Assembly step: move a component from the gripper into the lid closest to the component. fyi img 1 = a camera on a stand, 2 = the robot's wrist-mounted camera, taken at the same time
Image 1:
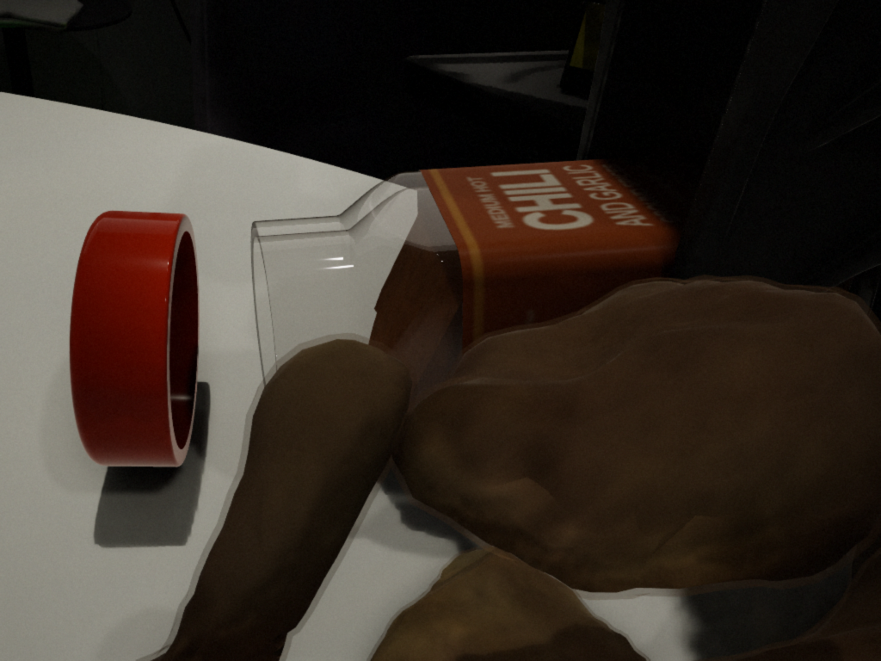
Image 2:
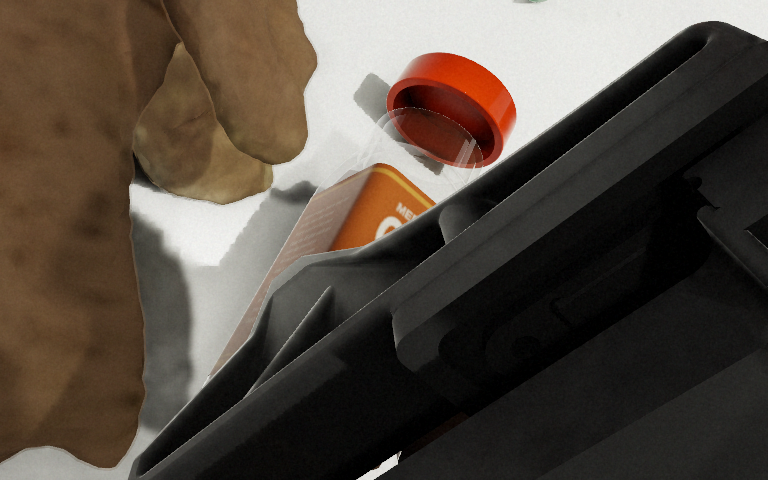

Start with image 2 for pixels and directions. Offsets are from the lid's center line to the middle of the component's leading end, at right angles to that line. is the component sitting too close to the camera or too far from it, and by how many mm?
too close to the camera, 4.1 mm
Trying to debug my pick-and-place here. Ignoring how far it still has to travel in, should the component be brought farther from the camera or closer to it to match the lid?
Farther
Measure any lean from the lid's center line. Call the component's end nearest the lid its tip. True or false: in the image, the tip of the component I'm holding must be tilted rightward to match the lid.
True
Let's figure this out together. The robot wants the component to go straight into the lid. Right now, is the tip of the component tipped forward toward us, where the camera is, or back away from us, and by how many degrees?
Back away from us, 7 degrees.
